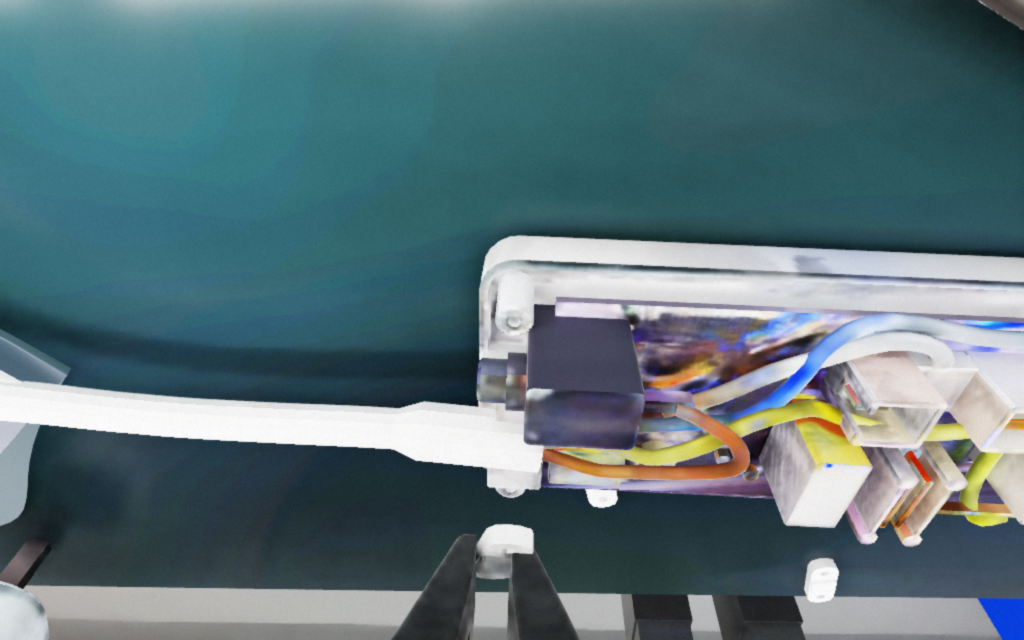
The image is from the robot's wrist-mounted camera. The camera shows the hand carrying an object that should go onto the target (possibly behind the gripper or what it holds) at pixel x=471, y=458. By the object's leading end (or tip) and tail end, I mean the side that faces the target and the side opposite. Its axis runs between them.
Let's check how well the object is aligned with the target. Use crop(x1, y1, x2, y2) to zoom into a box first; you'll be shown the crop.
crop(330, 280, 690, 640)
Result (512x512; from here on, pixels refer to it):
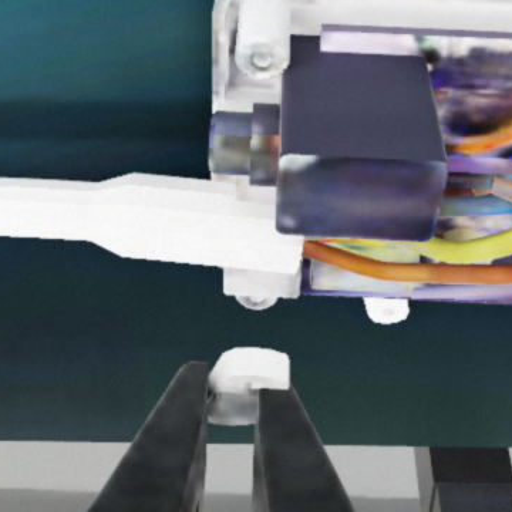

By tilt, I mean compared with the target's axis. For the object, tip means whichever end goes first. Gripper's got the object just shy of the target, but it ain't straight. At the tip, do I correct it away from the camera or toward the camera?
Away

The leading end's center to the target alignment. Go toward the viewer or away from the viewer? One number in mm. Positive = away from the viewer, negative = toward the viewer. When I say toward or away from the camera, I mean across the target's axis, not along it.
-0.5

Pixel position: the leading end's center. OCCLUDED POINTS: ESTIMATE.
(241, 376)

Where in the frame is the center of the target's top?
(201, 254)

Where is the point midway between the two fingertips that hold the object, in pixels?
(232, 402)

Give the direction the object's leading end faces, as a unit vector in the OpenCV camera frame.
[0.03, -0.78, 0.62]

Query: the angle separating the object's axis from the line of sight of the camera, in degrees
72.9°

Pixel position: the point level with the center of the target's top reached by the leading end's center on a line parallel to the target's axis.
(248, 260)

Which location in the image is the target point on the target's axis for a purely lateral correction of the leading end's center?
(188, 369)
